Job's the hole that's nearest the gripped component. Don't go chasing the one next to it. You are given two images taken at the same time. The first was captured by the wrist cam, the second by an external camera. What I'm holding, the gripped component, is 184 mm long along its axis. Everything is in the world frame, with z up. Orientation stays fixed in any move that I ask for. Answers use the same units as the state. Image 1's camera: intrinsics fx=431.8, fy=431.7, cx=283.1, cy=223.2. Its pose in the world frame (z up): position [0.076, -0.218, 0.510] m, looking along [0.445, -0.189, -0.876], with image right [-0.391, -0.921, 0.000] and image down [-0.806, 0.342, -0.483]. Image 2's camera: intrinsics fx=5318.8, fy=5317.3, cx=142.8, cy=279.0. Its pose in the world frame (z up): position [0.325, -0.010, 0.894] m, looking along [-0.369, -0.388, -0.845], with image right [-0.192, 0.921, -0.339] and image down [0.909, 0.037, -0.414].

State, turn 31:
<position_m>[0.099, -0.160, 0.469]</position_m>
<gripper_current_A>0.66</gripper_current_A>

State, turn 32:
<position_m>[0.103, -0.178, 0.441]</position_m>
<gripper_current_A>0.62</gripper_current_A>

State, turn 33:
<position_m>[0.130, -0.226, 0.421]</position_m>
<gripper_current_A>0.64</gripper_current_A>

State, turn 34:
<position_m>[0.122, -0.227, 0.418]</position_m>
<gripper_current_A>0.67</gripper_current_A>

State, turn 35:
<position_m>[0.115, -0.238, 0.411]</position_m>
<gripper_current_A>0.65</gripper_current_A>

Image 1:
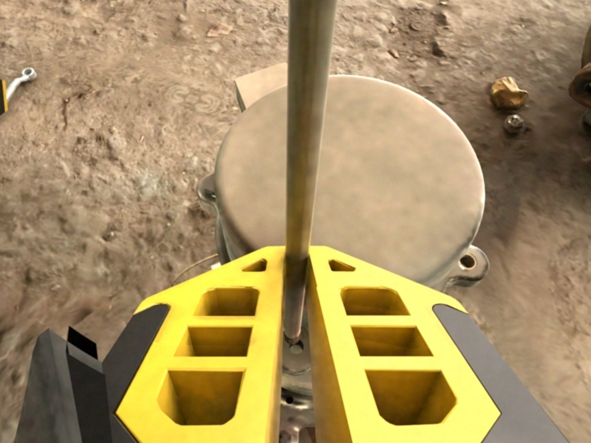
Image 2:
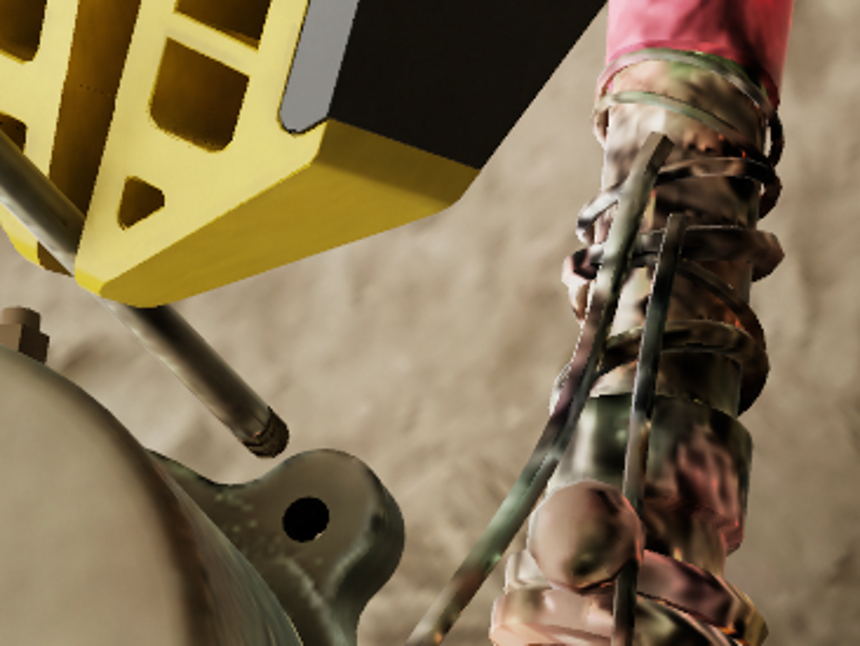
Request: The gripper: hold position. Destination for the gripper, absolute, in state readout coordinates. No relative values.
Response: [0.115, -0.238, 0.411]
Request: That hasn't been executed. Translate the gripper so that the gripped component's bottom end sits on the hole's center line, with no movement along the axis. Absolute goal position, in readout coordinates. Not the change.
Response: [0.116, -0.241, 0.411]
